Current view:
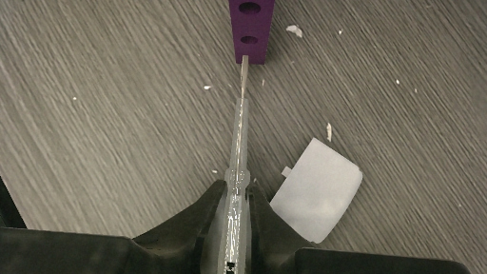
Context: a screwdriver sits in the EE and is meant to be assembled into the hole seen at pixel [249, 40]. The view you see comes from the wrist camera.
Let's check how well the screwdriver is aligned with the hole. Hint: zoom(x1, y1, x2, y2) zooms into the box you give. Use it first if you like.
zoom(200, 10, 300, 110)
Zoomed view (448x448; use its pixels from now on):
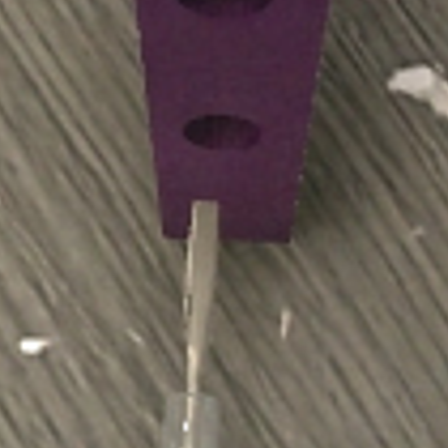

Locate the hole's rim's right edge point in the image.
[262, 134]

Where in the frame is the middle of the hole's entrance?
[222, 133]

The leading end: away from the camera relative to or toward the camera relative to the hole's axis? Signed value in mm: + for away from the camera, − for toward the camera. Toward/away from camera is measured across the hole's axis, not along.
+12.9

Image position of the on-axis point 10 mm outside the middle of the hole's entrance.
[218, 224]

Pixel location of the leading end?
[206, 202]

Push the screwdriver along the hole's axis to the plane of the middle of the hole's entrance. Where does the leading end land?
[207, 180]

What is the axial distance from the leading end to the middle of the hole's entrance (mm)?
2.7 mm

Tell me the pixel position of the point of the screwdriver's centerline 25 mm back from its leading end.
[192, 414]

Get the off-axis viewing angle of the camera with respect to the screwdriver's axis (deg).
69.7 deg

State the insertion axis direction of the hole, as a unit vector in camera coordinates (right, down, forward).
[0.04, -0.99, 0.09]

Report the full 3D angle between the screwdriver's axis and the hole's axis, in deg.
1.8 deg
